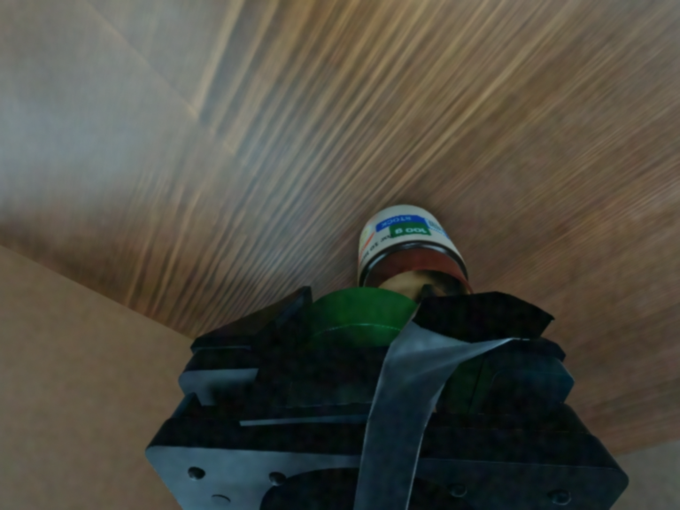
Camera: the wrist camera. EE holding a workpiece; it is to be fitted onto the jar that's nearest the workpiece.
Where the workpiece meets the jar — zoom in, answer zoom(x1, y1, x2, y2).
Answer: zoom(190, 140, 560, 510)
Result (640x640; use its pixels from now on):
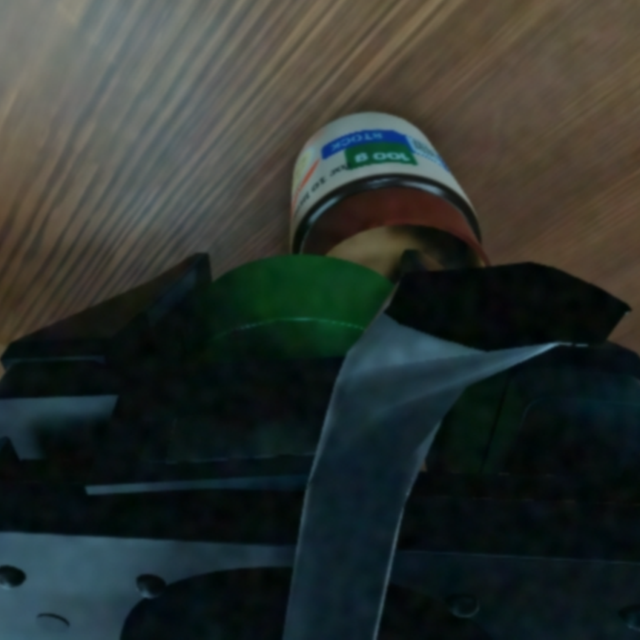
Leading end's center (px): [302, 331]
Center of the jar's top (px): [395, 296]
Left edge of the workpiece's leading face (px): [199, 337]
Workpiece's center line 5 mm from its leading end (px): [302, 345]
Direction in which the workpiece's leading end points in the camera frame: [0.07, -0.62, 0.78]
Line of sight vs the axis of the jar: 45 degrees
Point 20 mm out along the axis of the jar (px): [409, 347]
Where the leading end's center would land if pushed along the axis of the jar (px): [301, 306]
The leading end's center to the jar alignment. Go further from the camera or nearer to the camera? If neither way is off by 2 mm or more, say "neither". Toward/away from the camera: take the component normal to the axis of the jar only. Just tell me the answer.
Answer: neither
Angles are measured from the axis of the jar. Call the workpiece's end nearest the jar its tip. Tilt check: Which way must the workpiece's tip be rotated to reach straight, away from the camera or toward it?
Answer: The tip must be rotated 7° away from the camera.
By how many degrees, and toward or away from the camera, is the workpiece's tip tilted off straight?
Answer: 7 degrees, toward the camera.
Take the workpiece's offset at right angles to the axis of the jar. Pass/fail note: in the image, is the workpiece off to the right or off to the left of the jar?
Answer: Off to the left
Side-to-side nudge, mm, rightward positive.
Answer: 30 mm
